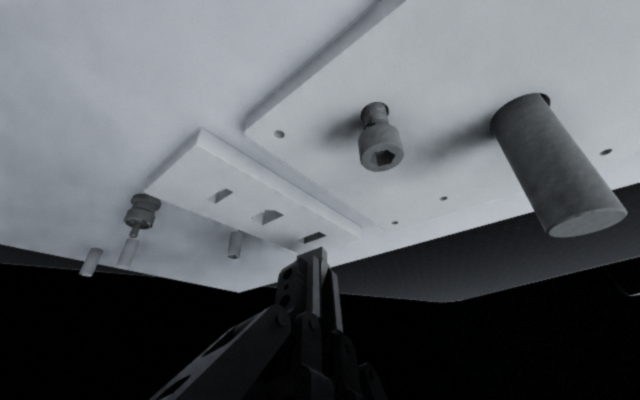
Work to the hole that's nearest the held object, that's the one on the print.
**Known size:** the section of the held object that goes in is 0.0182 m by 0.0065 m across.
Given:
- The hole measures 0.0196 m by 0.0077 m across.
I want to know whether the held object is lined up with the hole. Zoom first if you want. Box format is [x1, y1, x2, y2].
[240, 190, 340, 290]
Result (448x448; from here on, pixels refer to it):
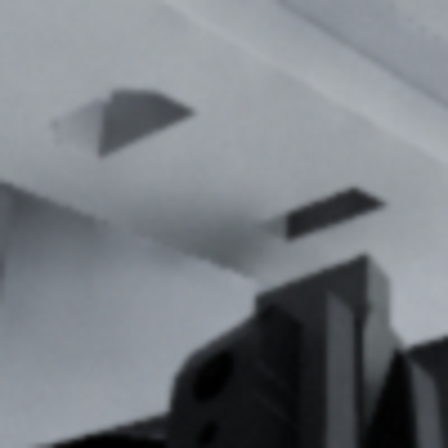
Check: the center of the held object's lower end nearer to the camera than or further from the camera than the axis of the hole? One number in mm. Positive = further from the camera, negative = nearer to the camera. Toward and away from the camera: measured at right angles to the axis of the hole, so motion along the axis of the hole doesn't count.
2
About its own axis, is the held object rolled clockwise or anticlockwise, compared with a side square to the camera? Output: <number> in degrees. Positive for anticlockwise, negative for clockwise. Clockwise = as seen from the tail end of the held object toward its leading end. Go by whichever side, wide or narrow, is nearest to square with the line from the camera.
33
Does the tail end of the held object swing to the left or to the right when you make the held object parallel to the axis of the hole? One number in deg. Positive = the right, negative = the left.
3
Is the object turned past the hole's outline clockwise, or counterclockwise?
clockwise
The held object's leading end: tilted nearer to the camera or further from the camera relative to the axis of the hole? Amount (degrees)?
21° further
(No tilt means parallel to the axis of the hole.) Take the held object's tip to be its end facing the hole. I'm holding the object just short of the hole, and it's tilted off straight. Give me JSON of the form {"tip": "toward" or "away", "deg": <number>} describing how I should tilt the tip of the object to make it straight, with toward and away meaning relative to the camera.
{"tip": "toward", "deg": 21}
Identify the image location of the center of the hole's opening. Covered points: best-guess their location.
(318,216)
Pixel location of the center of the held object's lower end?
(322,288)
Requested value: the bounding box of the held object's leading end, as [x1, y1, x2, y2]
[254, 252, 391, 322]
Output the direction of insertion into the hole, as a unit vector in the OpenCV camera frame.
[-0.02, -0.84, 0.54]
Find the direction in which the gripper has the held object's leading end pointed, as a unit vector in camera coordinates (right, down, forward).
[0.02, -0.59, 0.81]
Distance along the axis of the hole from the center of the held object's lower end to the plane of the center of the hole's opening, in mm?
10 mm
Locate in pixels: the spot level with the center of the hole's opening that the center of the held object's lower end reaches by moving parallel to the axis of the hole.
(322,221)
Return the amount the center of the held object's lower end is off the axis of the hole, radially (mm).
2
